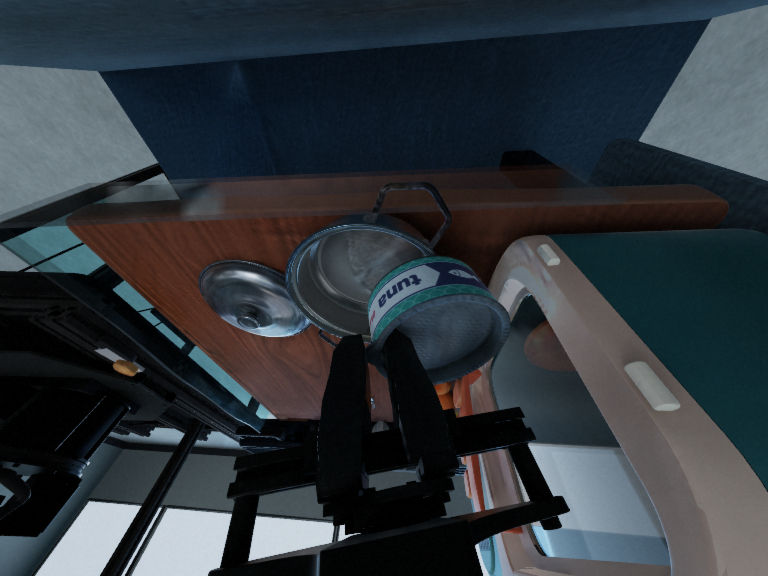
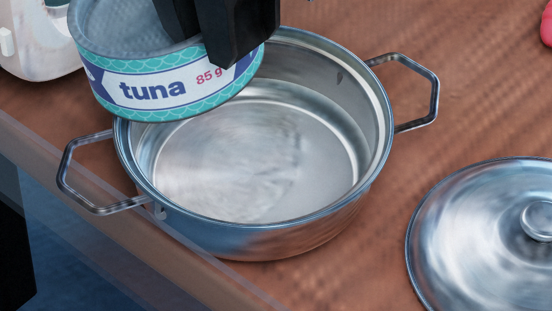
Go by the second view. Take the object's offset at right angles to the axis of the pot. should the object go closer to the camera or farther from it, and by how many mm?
closer to the camera, 20 mm

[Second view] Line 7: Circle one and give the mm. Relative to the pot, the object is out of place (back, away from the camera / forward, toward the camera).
Back, away from the camera, 20 mm

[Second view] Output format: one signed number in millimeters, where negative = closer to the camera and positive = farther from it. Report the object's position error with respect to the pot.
20

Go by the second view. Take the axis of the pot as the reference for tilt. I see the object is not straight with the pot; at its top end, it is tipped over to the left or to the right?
It is tipped to the left.

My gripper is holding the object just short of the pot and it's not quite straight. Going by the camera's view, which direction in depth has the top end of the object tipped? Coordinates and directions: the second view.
Away from the camera

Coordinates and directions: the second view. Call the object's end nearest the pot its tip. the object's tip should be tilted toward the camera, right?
no

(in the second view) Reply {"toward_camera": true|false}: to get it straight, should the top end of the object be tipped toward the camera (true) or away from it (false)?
{"toward_camera": true}

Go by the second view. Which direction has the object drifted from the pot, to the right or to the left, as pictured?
It has drifted to the left.
